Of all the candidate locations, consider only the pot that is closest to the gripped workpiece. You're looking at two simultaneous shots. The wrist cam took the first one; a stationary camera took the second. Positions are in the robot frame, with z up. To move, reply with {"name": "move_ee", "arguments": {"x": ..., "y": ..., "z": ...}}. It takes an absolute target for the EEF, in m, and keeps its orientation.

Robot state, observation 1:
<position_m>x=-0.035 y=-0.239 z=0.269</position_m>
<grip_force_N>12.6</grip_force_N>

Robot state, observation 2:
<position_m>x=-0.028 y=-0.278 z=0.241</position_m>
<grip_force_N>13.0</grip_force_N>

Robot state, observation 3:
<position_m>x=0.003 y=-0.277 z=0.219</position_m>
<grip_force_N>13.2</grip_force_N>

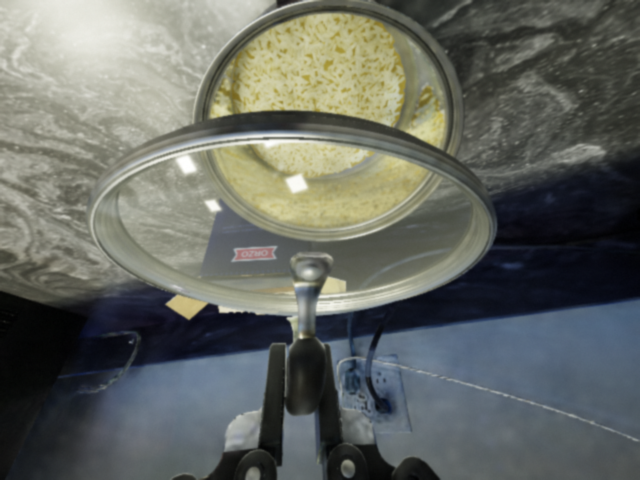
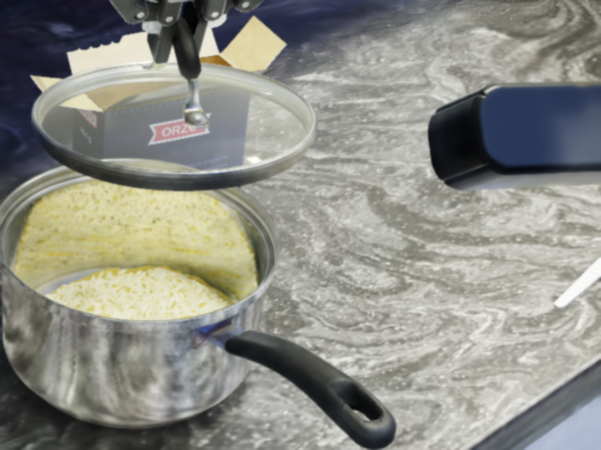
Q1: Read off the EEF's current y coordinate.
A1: -0.277 m

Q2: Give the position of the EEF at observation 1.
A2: x=-0.035 y=-0.239 z=0.269

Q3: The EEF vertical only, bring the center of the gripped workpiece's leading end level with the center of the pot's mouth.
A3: {"name": "move_ee", "arguments": {"x": 0.003, "y": -0.277, "z": 0.147}}
